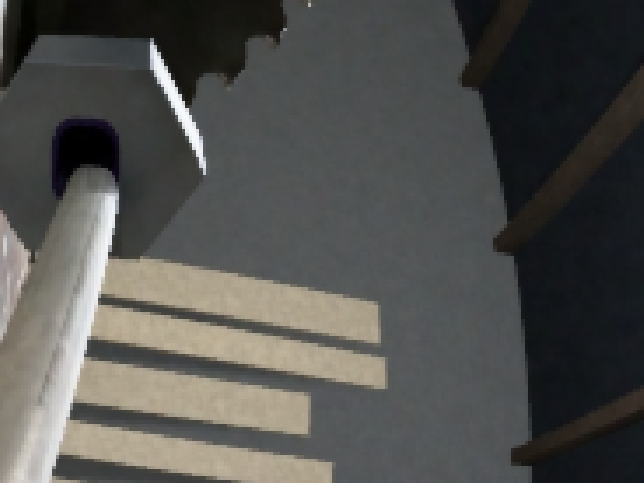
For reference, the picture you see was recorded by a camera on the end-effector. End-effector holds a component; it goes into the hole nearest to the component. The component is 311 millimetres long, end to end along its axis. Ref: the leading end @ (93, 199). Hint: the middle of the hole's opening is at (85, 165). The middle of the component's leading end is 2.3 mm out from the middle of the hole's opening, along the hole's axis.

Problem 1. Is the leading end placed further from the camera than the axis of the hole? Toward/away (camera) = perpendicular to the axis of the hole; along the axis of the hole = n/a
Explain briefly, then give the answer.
Leading end at (93, 199), hole at (85, 165)
Gap along the axis ≈ 2.3 mm
Pushed straight in, it lands at (93, 196)
Its miss has a component of 28.8 px further from the camera
Scale that way ≈ 2.67 px/mm
Offset = 28.8 / 2.67 = 10.8 mm
So: Yes

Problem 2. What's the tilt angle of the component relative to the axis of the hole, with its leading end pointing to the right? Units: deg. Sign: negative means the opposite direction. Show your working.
Leading end at (93, 199)
50 mm back along its center line: (67, 277)
If it were straight, that would be at (79, 276)
The difference has a component of 11.1 px to the left
At about 3.56 px/mm, that's 11.1 / 3.56 = 3.1 mm
Its tail end leans asin(3.1 / 50) = 4° that way, so its leading end points to the right
So: 4
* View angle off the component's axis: 27°
